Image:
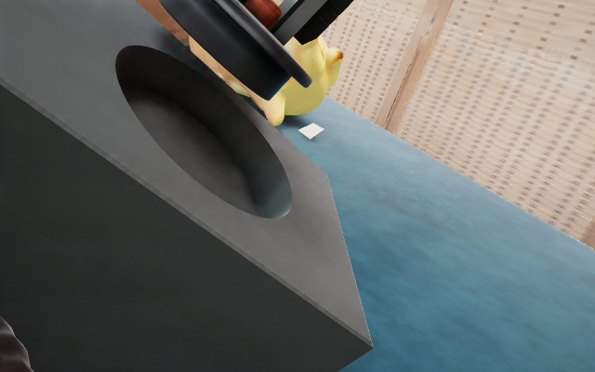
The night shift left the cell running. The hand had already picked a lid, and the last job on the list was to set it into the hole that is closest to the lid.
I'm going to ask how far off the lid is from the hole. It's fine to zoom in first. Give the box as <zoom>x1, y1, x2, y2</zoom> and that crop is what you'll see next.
<zoom>40, 0, 370, 330</zoom>
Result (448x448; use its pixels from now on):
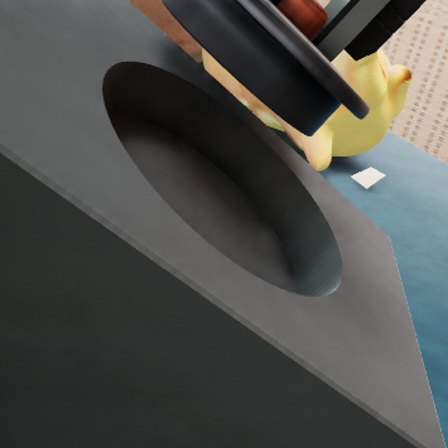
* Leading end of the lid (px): (240, 70)
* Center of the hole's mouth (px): (238, 175)
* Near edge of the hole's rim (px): (198, 233)
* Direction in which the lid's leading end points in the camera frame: [-0.69, 0.70, 0.18]
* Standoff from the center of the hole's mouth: 9.5 mm
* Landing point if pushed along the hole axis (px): (216, 96)

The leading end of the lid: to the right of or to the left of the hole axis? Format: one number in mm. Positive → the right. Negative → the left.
-16.3

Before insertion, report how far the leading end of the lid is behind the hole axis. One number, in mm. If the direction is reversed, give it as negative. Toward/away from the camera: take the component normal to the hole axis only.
31.0

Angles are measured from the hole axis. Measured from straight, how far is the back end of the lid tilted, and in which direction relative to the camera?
9°, away from the camera

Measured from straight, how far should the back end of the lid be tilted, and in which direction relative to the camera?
9°, toward the camera
